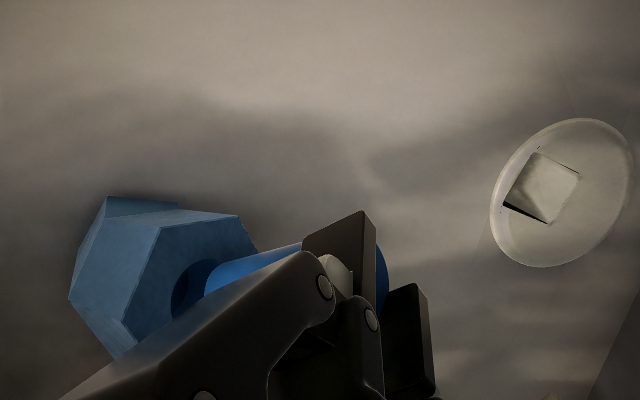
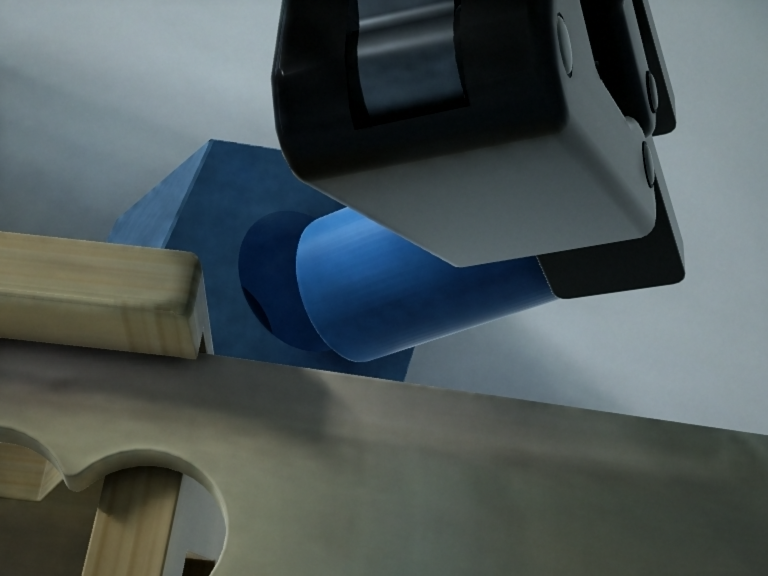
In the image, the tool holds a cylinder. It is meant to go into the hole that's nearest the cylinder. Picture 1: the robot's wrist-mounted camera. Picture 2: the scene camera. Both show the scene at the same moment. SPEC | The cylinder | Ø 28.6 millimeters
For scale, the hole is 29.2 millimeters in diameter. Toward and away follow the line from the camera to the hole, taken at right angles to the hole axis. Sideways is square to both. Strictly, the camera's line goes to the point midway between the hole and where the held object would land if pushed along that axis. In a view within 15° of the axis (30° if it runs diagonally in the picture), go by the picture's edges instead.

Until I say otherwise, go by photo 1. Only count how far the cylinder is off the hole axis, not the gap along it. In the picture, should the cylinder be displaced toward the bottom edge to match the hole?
Yes
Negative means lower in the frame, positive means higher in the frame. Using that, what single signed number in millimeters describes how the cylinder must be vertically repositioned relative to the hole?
-1.6 mm
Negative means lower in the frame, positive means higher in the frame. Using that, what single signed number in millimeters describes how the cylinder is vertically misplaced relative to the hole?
+1.6 mm
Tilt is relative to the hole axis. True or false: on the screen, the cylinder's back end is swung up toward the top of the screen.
True
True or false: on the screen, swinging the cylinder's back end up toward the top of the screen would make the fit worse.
True
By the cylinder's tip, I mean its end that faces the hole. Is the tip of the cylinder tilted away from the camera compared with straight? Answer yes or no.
no
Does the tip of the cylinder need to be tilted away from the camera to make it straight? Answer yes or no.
yes
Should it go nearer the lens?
Yes
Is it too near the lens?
No
